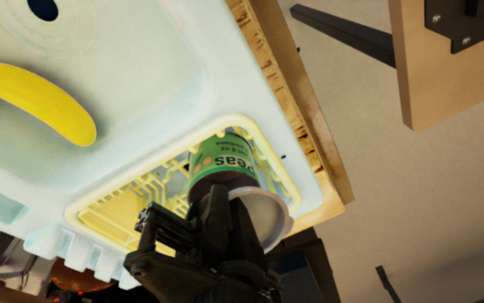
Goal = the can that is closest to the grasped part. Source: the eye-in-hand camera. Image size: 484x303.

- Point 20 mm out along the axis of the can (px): [227, 217]
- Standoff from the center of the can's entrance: 26.6 mm
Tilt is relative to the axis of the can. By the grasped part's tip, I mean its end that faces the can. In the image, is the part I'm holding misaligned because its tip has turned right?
No
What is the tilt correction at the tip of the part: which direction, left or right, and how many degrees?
Right, 8°
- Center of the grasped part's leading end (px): [243, 219]
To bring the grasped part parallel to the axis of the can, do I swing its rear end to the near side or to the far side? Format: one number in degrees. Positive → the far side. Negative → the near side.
12
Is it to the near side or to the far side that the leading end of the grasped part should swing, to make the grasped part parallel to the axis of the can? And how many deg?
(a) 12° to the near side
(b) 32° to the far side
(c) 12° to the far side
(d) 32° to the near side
a
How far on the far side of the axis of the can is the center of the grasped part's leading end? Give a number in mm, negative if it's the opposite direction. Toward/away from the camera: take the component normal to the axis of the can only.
-3.2
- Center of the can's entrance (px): [225, 197]
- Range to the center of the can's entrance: 20.3 cm
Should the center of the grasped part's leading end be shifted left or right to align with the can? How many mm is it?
Left, 12.3 mm
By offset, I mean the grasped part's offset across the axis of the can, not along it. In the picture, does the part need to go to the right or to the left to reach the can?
It needs to go to the left.
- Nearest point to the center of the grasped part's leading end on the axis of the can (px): [228, 224]
